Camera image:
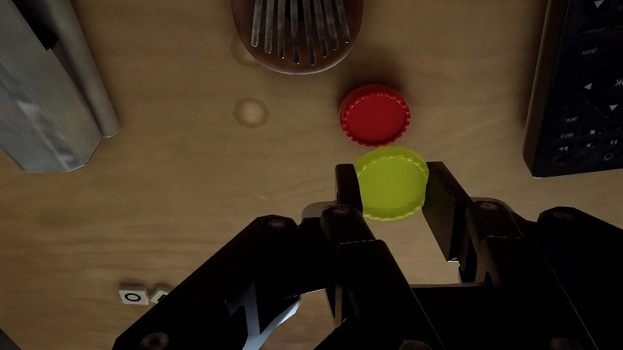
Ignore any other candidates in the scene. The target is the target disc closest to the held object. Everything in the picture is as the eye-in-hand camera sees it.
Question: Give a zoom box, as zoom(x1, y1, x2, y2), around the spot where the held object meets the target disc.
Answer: zoom(280, 40, 500, 260)
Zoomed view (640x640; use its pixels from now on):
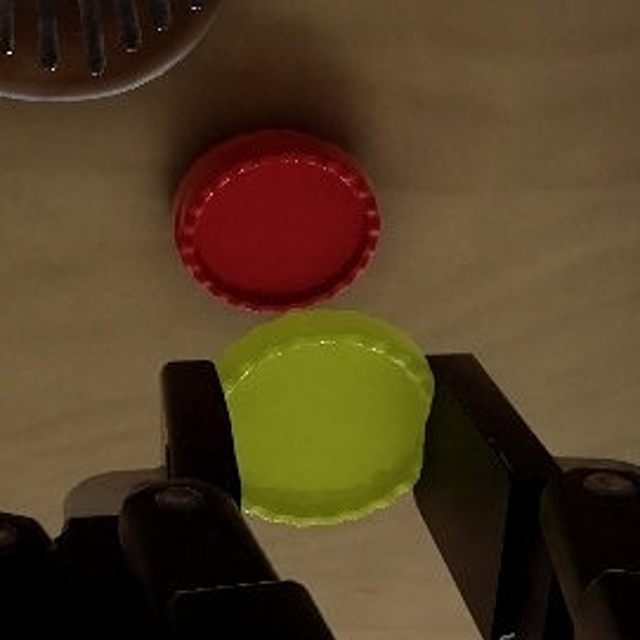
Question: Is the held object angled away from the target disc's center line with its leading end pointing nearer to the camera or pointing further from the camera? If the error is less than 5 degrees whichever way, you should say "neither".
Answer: Further
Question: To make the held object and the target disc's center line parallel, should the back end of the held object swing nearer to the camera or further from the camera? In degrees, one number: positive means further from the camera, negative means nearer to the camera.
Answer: 6
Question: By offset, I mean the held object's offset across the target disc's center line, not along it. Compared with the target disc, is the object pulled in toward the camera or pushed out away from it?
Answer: Pulled in
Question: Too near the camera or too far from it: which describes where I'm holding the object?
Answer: Too near the camera.
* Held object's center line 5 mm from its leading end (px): x=320, y=430
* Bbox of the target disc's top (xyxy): [182, 152, 380, 314]
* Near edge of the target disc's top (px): x=266, y=153
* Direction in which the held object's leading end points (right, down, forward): [-0.01, -0.58, 0.82]
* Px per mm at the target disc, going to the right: 6.3
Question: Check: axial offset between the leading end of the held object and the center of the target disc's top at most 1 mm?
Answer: No
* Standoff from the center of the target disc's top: 44.7 mm
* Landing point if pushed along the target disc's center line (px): x=281, y=218
